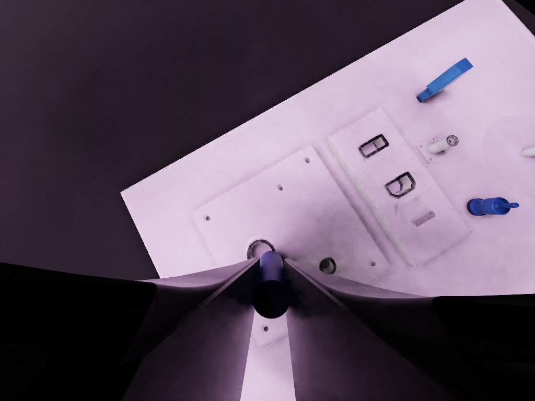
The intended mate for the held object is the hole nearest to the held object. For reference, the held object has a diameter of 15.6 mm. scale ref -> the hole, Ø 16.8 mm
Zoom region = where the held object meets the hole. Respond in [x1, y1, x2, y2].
[220, 220, 320, 320]
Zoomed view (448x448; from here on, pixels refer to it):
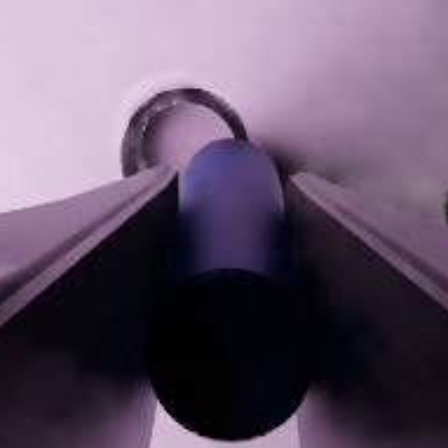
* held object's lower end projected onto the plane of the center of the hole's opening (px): (230, 180)
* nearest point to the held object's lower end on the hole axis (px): (184, 159)
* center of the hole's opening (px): (186, 154)
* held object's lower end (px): (230, 186)
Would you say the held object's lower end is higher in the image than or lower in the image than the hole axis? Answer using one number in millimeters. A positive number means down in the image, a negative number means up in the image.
4.1
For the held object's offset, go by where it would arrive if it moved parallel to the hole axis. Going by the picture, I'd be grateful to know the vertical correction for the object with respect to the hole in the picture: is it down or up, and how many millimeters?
Up, 4.1 mm
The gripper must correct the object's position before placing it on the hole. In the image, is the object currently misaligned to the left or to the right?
To the right
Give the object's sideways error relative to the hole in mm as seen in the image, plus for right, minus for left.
+7.4 mm
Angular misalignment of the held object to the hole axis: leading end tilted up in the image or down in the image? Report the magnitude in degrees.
up, 3 degrees
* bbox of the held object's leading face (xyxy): [182, 137, 279, 235]
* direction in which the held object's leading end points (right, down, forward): [0.03, 0.06, 1.00]
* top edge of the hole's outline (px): (186, 102)
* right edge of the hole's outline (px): (237, 155)
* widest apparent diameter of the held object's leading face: 99 px
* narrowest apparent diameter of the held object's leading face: 97 px
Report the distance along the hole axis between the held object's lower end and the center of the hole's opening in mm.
Unclear when looking along the axis: about 0 to 7 mm. A side view would settle it.
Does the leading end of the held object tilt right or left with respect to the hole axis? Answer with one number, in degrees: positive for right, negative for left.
0
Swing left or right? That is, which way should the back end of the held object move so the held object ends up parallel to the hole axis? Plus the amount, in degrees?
0 degrees
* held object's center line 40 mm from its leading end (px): (230, 309)
